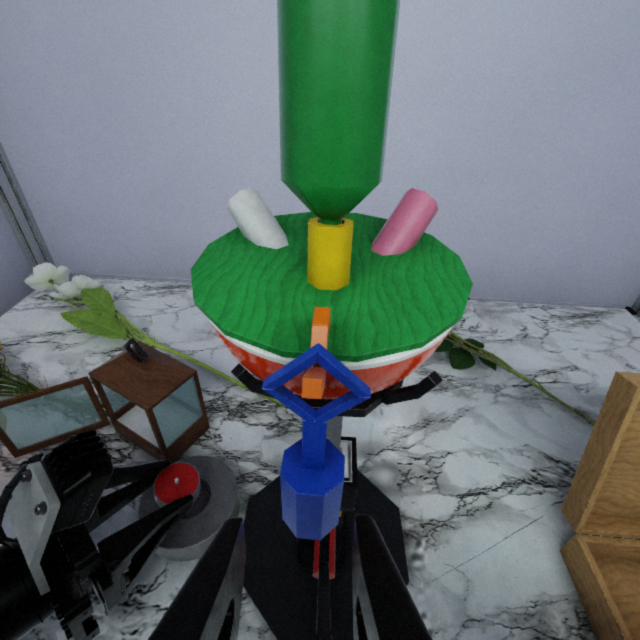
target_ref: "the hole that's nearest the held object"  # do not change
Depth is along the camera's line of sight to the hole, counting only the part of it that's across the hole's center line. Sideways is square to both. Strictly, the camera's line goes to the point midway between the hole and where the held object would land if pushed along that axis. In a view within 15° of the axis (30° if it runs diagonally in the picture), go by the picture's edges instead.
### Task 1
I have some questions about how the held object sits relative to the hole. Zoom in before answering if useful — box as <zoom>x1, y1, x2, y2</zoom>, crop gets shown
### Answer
<zoom>120, 430, 230, 540</zoom>
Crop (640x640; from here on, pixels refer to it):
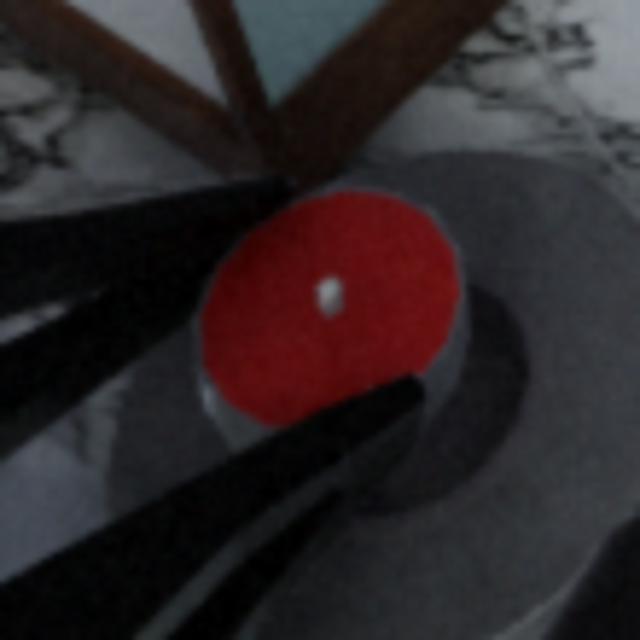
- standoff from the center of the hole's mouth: 0.0220 m
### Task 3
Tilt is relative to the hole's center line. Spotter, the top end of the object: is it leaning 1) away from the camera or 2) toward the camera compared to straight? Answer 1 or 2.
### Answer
2
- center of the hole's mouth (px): (403, 391)
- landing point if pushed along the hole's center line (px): (366, 420)
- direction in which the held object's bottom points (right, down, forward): [-0.16, 0.76, 0.63]
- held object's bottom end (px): (339, 348)
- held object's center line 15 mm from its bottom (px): (331, 302)
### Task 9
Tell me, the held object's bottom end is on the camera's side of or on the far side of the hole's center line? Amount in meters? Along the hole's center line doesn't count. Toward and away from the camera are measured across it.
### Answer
0.0015 m to the camera's side
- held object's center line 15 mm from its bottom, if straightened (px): (319, 295)
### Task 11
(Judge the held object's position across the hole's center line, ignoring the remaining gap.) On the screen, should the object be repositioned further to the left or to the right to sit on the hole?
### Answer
It should be repositioned further to the right.
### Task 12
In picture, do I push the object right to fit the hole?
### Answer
Yes
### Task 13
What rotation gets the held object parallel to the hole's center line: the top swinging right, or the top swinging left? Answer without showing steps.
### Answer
left
